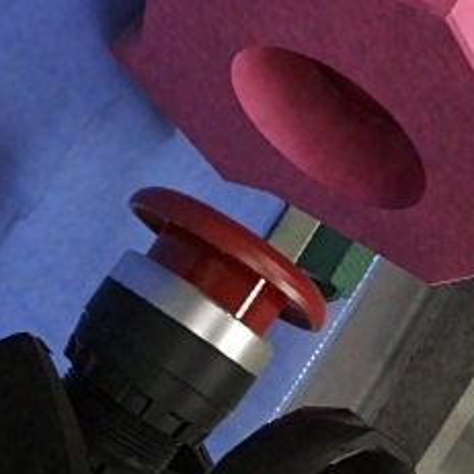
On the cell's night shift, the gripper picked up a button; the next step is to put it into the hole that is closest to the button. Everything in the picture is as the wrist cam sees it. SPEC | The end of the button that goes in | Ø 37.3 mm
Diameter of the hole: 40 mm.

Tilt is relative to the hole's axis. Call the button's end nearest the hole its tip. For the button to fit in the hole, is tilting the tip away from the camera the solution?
Yes

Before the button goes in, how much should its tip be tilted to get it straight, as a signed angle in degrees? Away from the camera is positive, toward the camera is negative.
+4°

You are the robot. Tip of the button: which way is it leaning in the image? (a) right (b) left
b

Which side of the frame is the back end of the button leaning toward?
Right

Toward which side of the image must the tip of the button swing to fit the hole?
Right
